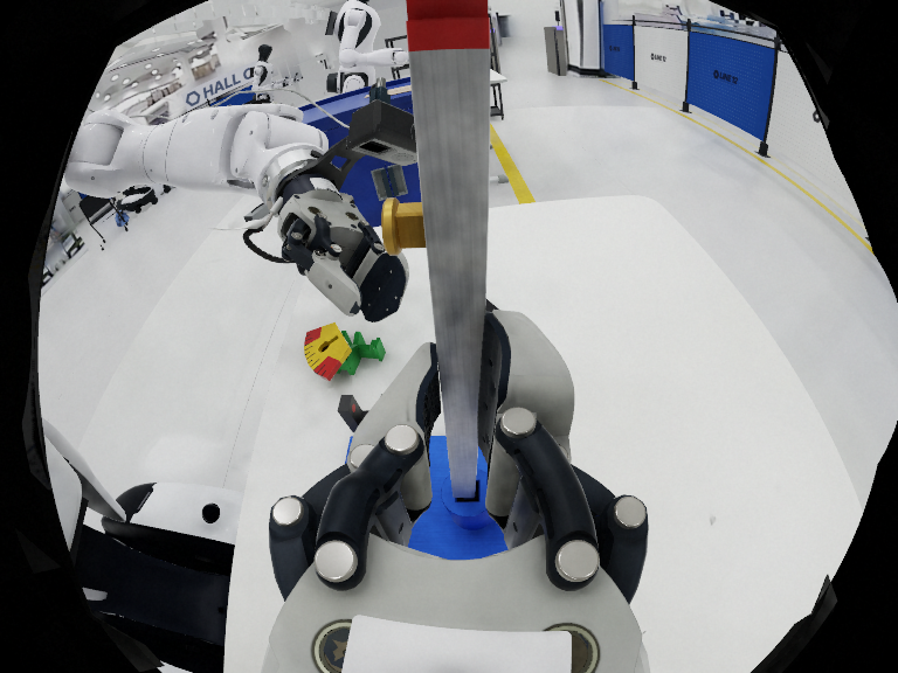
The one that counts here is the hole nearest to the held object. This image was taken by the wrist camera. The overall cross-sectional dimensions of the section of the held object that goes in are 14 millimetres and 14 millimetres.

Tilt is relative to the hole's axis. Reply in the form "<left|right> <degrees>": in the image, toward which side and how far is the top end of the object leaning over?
right 5
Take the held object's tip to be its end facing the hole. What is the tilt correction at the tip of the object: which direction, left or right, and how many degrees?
Right, 5°
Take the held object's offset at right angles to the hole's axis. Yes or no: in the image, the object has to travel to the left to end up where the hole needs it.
No
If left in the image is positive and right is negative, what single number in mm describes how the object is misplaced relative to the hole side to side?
+1.7 mm
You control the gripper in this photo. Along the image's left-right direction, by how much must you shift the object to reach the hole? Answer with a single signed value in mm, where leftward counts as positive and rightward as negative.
-1.7 mm
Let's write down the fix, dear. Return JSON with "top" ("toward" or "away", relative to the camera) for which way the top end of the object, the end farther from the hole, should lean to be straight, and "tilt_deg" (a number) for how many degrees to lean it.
{"top": "away", "tilt_deg": 4}
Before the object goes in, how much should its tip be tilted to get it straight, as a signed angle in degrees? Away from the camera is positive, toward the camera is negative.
-4°
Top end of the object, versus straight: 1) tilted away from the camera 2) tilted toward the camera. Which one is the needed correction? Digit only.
1
